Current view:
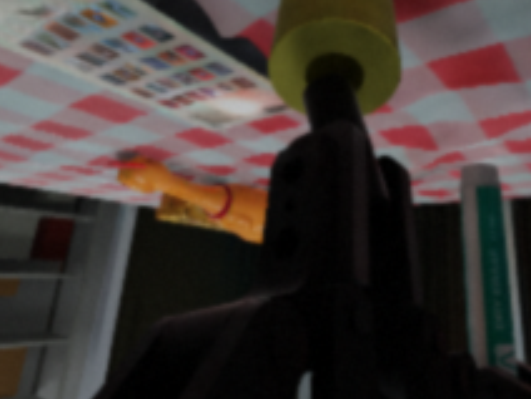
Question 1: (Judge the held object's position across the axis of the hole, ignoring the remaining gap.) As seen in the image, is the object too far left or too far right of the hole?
Too far left
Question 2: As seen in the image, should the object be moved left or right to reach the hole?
Right
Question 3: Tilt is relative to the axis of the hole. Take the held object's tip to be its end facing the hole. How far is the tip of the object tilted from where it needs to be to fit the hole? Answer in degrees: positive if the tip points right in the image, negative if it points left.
-13.0°
